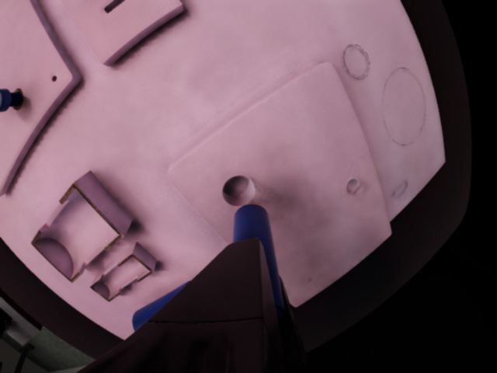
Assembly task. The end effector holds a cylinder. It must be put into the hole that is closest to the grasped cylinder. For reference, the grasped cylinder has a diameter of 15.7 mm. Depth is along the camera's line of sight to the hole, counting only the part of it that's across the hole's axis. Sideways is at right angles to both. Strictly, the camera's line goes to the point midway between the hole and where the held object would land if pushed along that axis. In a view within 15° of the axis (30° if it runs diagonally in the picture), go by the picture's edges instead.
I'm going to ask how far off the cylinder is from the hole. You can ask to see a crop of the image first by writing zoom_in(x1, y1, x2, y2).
zoom_in(180, 140, 290, 250)
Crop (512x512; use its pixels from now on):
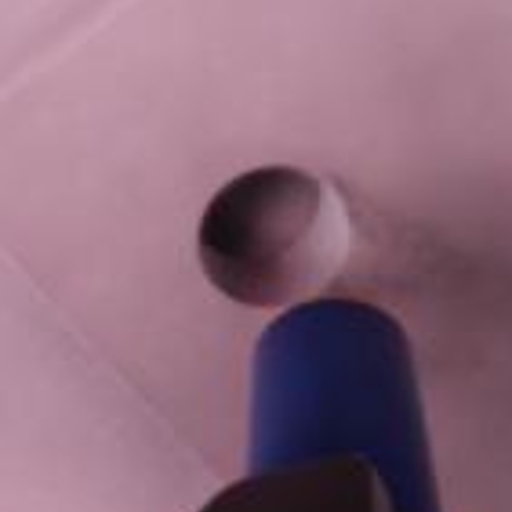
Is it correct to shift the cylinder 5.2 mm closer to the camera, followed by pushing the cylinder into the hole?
Not yet. Swing the cylinder's rear end 13 degrees right, pivoting on its leading end. Then make that move, and slide it straight in.
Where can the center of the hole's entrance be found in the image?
[274, 238]
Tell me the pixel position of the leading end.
[333, 365]
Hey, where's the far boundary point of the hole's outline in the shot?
[303, 299]
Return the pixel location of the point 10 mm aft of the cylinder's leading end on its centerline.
[337, 430]
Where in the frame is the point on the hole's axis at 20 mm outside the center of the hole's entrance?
[312, 317]
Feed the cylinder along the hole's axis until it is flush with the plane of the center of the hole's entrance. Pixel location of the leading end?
[290, 277]
